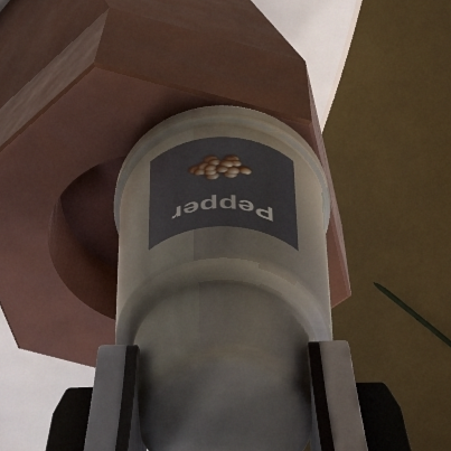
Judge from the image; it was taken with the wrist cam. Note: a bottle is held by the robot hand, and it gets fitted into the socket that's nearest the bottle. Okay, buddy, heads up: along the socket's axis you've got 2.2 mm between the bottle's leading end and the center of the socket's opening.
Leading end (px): [221, 200]
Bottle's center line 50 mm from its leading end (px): [223, 343]
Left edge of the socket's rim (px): [47, 235]

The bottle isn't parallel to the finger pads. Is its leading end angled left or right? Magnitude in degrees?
0°

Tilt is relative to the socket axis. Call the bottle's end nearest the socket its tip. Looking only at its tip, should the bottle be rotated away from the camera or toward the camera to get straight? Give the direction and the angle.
Toward the camera, 4°

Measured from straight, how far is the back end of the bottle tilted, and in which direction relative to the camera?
4°, toward the camera
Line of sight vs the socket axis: 36°
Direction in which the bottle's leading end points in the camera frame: [0.05, -0.44, 0.90]

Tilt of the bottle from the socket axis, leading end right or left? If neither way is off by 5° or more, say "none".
none
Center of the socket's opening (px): [153, 245]
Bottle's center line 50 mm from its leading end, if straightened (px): [215, 357]

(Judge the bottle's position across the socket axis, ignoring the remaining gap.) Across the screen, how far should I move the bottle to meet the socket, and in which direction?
14.2 mm to the left
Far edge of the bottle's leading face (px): [212, 288]
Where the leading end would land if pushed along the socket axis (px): [221, 195]

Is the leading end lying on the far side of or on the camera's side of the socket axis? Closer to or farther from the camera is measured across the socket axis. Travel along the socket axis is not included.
Camera's side

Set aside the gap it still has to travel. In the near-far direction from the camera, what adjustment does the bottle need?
Move it farther from the camera.
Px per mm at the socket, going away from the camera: 3.6
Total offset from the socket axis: 20.9 mm
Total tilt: 4°
